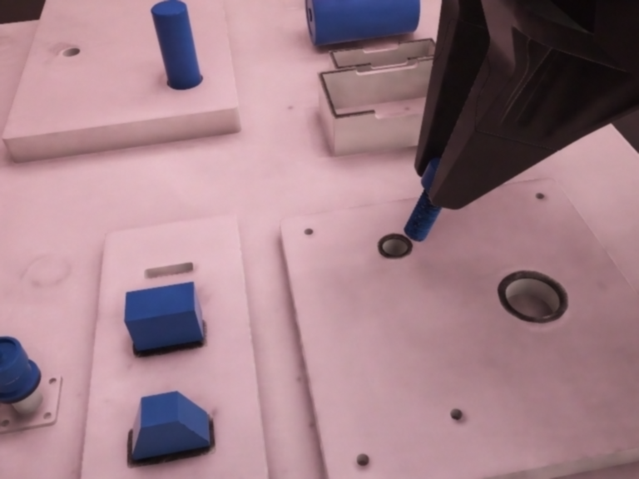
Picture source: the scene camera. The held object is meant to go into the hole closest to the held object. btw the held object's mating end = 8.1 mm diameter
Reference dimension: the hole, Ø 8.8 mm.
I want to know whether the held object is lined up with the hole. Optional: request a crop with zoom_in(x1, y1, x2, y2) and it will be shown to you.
zoom_in(370, 170, 490, 290)
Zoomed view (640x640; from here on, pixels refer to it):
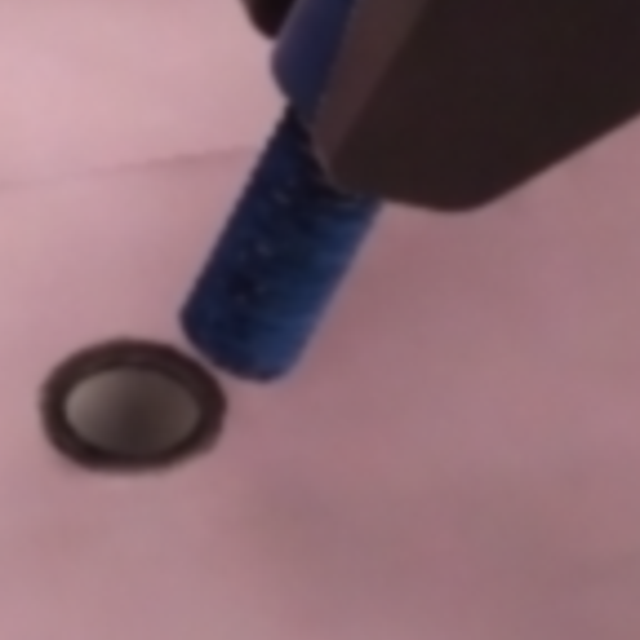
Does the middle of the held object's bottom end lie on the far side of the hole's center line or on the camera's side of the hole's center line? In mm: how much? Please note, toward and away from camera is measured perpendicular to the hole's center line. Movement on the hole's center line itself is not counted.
Camera's side, 2.0 mm
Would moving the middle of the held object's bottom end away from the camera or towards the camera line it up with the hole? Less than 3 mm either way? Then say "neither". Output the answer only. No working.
neither
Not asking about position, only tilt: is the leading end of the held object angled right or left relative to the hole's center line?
Left
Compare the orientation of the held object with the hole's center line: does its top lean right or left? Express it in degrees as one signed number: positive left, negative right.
-19.0
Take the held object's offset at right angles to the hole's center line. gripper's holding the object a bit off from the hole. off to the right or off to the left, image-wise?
to the right
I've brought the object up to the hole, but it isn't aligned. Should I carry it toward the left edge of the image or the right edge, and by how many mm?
The left edge, 6.4 mm
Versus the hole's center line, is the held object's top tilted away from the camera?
Yes
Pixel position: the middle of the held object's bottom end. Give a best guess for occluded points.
(235,343)
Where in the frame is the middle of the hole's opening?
(132,406)
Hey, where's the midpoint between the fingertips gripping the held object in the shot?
(366,126)
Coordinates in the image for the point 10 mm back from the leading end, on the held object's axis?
(297,224)
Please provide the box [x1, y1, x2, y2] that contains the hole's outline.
[65, 360, 198, 454]
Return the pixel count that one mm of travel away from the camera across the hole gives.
10.6
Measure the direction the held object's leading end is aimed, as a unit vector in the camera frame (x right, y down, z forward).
[-0.30, 0.74, 0.60]
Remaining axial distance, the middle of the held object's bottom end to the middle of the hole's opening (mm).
8.6 mm
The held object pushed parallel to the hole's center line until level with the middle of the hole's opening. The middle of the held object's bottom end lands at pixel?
(226,435)
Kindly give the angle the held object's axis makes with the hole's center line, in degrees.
20.9°
